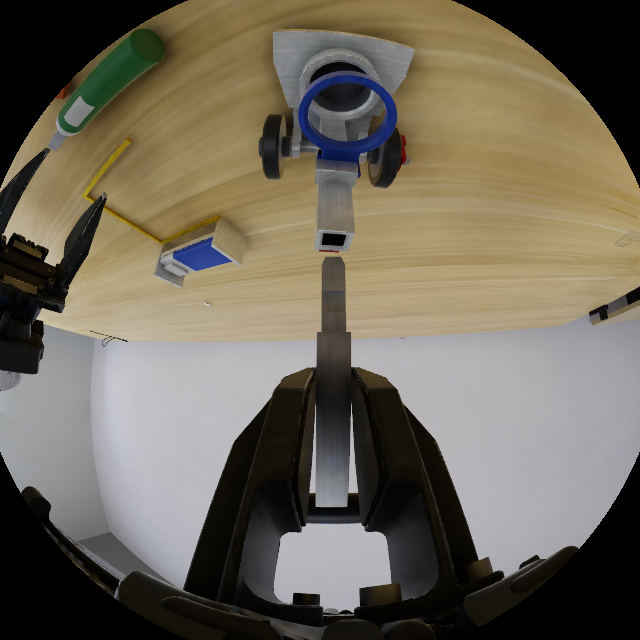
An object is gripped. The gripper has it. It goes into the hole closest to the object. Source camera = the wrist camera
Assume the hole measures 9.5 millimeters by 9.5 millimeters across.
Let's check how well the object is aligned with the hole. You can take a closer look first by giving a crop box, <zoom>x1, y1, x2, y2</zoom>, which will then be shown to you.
<zoom>280, 210, 420, 350</zoom>
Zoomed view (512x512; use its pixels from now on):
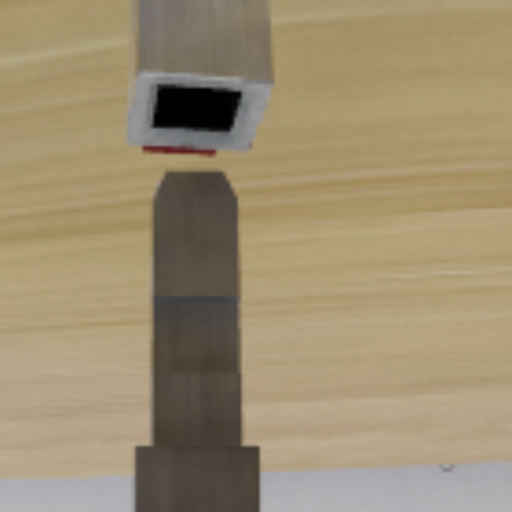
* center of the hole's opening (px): (196,115)
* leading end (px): (194,181)
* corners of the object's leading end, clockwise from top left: (160,166), (228,166), (225,195), (161,194)
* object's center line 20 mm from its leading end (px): (195,355)
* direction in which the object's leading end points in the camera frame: [0.01, -0.98, 0.20]
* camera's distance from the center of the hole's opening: 10.0 cm
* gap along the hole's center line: 7.6 mm
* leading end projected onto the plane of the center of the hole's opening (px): (193,123)
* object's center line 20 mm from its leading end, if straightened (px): (194,352)
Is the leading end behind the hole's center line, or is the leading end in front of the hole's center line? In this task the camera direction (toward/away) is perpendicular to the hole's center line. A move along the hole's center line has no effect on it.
behind
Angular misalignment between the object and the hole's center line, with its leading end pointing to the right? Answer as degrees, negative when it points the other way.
0
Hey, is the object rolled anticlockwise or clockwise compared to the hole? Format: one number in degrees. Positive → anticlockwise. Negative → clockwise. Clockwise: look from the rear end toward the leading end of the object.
7
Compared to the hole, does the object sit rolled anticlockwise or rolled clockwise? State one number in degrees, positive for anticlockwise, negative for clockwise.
7
